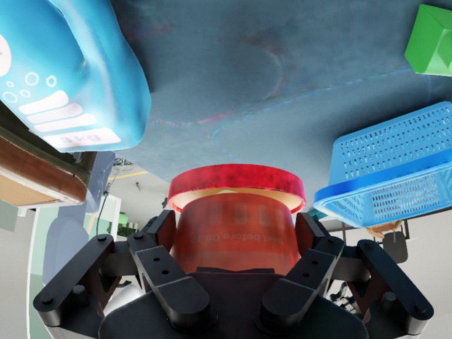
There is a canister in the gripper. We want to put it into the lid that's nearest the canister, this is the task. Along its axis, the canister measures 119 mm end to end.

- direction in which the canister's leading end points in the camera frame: [0.03, -0.82, 0.57]
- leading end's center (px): x=235, y=218

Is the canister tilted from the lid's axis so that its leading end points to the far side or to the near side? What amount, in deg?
11 degrees to the far side

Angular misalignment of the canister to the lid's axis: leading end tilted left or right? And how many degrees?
0 degrees

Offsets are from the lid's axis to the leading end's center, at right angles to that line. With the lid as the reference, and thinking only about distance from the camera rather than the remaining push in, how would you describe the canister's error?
Closer to the camera than the target

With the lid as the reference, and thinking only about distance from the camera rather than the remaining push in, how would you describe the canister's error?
Closer to the camera than the target
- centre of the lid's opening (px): x=236, y=209
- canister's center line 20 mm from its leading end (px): x=235, y=243
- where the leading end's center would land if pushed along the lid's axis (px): x=236, y=204
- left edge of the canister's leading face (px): x=182, y=216
